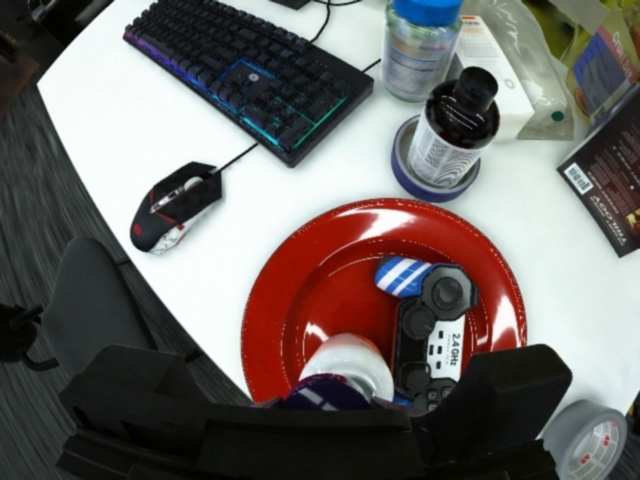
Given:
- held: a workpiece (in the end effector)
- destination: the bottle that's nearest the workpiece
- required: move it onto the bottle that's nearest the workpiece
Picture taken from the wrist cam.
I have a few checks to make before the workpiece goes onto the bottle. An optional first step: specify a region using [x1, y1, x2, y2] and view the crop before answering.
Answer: [260, 320, 420, 480]
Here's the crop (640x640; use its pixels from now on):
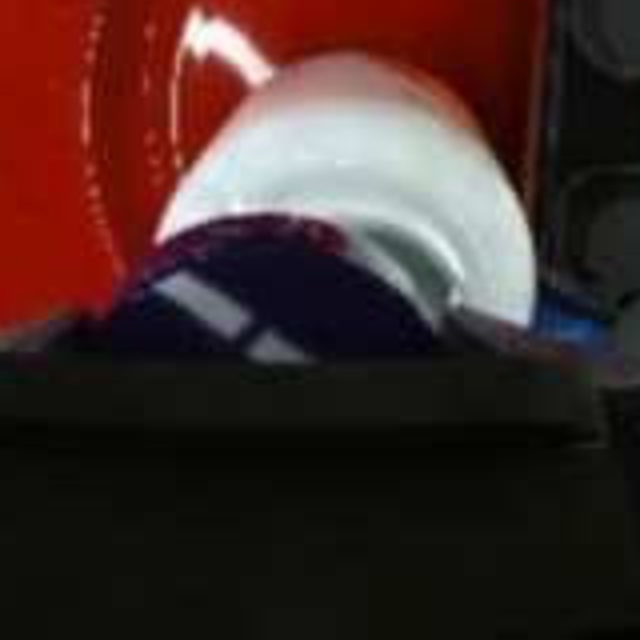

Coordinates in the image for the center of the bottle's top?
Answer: (337, 342)

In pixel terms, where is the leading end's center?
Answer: (264, 376)

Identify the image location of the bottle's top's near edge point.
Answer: (361, 214)

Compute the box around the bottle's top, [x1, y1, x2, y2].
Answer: [201, 212, 477, 463]

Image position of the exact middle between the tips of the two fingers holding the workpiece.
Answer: (258, 334)

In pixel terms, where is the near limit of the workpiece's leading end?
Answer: (293, 213)

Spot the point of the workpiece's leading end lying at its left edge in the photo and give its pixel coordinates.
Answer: (88, 347)

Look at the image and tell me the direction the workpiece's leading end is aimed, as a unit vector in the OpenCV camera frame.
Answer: [0.02, 0.18, 0.98]

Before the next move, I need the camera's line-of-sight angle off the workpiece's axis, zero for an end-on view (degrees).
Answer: 22

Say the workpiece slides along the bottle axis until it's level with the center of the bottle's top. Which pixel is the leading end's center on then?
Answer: (272, 345)

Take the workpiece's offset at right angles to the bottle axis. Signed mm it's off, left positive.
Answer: 9.0 mm

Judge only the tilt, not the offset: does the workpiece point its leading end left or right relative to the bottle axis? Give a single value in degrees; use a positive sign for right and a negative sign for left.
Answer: -5

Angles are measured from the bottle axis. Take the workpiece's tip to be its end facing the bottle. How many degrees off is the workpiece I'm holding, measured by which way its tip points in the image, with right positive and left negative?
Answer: -5°

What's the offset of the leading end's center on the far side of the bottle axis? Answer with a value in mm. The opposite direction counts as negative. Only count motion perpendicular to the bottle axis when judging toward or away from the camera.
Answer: 2.1
